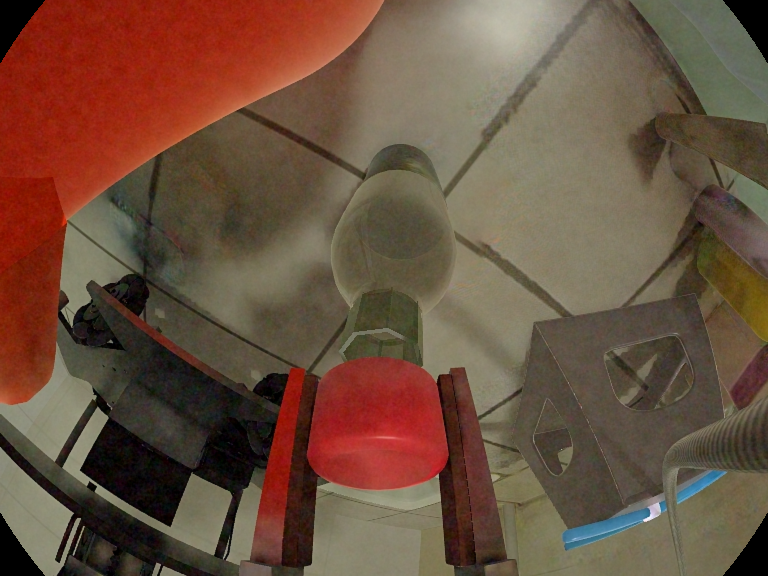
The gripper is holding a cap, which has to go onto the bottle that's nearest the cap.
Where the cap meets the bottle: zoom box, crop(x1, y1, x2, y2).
crop(240, 270, 480, 510)
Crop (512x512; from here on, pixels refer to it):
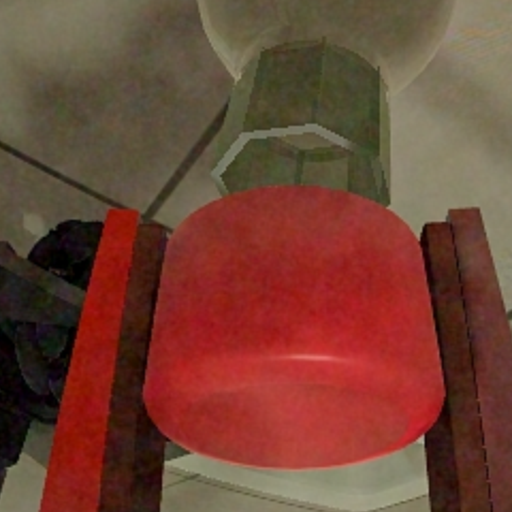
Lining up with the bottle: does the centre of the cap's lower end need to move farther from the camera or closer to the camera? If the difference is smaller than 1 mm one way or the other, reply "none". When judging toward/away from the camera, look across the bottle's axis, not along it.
farther
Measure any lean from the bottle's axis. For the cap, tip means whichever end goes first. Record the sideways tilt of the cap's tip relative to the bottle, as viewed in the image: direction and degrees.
Left, 6°
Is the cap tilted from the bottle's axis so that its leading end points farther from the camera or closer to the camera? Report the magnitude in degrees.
farther, 2°
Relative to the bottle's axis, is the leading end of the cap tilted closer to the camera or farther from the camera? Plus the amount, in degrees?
farther, 2°
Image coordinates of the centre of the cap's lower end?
(293, 260)
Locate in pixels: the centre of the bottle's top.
(300, 189)
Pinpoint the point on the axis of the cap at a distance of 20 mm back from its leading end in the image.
(294, 406)
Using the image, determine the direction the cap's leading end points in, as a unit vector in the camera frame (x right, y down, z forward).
[-0.02, -0.55, 0.84]
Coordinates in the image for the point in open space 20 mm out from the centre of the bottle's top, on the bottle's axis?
(285, 309)
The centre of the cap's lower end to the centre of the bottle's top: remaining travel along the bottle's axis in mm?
14.6 mm
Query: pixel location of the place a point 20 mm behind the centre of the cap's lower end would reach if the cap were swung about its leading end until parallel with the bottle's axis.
(274, 408)
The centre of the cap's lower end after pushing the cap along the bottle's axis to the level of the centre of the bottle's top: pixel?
(303, 176)
